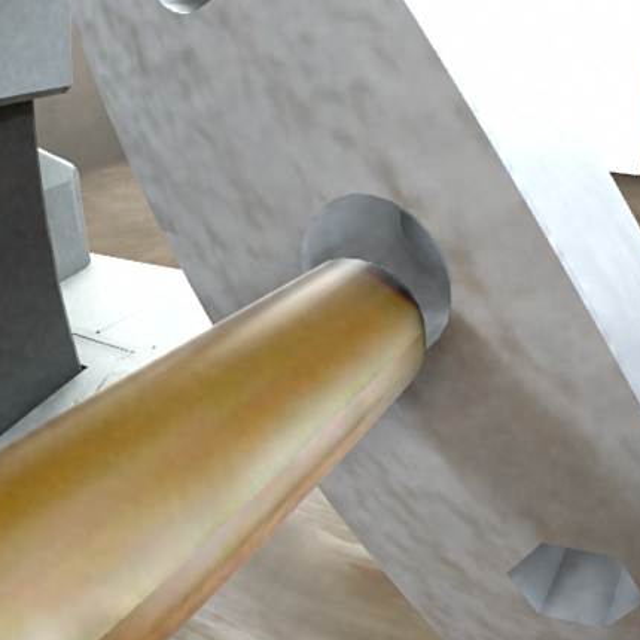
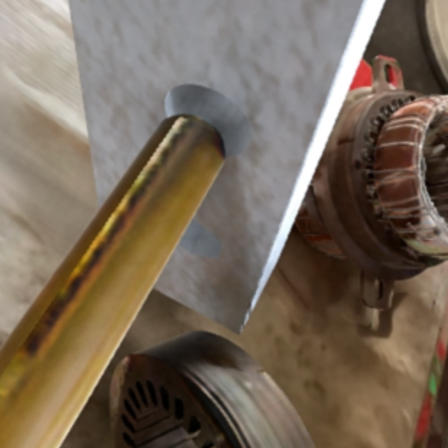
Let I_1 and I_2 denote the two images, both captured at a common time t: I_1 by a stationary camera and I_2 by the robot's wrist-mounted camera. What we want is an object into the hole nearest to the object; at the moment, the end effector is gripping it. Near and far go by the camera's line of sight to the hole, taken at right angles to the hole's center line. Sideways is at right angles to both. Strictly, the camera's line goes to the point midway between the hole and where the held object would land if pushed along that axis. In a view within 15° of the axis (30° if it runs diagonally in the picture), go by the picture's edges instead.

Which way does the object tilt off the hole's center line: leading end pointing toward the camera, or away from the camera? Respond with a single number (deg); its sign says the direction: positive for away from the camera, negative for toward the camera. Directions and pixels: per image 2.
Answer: 0

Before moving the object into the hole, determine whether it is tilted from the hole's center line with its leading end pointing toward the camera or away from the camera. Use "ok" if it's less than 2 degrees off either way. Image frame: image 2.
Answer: ok

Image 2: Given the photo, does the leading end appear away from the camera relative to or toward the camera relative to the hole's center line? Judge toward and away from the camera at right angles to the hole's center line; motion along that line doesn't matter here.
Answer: Away

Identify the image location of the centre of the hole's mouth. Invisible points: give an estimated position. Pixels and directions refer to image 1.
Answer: (370, 279)

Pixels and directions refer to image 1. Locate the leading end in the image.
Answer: (372, 318)

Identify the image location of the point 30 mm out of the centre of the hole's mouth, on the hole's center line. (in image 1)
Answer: (223, 375)

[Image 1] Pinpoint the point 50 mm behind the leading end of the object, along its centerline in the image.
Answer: (86, 535)

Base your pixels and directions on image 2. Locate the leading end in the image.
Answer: (196, 136)

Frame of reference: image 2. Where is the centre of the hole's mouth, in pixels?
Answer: (206, 121)

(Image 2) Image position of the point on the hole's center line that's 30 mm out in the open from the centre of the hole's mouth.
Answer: (151, 202)

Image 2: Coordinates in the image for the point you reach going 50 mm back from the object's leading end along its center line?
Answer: (99, 280)

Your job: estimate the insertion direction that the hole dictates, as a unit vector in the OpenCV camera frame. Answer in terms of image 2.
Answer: [0.53, -0.72, 0.44]

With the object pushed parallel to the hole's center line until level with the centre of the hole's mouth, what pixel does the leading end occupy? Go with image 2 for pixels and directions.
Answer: (200, 131)

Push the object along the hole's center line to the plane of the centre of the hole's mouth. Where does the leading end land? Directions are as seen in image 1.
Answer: (380, 312)
